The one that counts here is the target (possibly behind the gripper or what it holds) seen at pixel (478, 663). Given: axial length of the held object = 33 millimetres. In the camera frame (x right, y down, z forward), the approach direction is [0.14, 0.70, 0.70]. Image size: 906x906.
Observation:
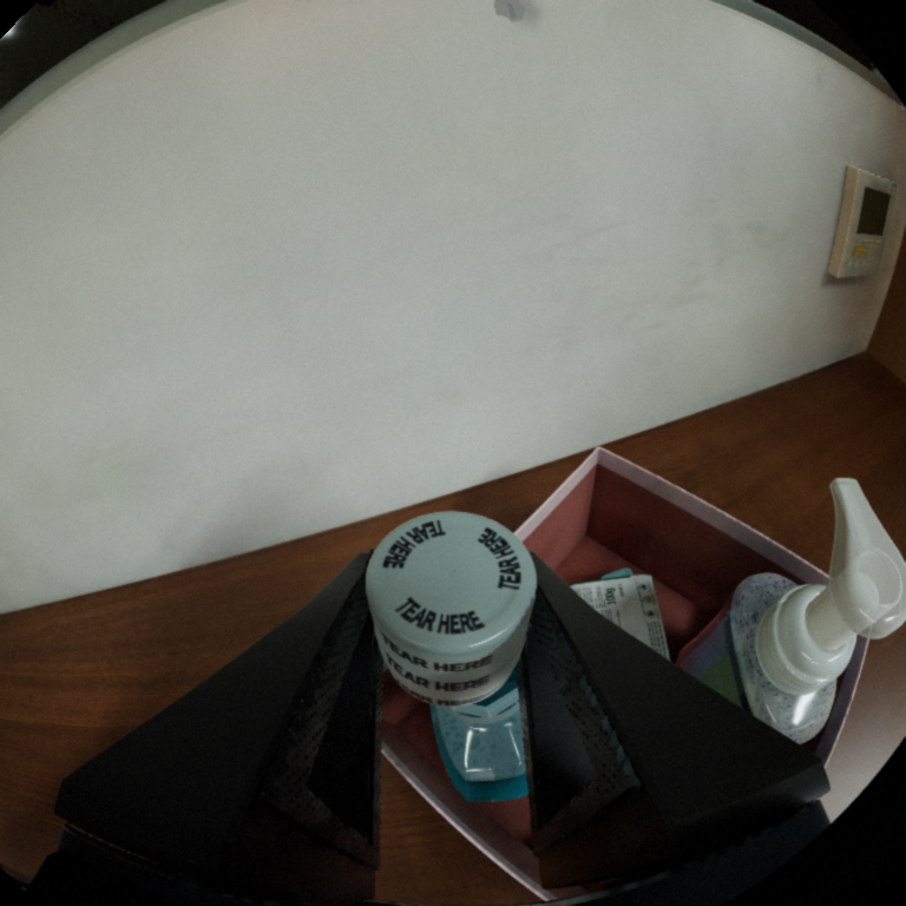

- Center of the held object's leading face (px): (451, 645)
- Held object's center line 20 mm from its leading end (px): (451, 606)
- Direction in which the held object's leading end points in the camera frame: [0.00, 0.77, 0.64]
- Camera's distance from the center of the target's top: 11.3 cm
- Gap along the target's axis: 10.4 mm
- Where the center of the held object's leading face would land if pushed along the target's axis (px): (457, 658)
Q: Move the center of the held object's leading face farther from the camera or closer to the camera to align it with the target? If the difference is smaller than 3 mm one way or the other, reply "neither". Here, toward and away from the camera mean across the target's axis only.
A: Closer
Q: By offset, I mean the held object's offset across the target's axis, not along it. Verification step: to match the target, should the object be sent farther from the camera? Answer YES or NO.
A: NO
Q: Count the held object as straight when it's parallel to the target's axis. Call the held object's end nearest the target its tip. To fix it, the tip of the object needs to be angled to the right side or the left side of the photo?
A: It needs to be angled to the right side.
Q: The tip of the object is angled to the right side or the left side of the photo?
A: It is angled to the left side.
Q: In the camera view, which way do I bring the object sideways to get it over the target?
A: To the right
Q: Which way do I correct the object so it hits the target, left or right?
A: right
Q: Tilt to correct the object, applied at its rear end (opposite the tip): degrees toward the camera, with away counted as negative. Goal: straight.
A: 2°
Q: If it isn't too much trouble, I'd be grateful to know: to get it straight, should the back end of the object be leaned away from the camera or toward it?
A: Toward
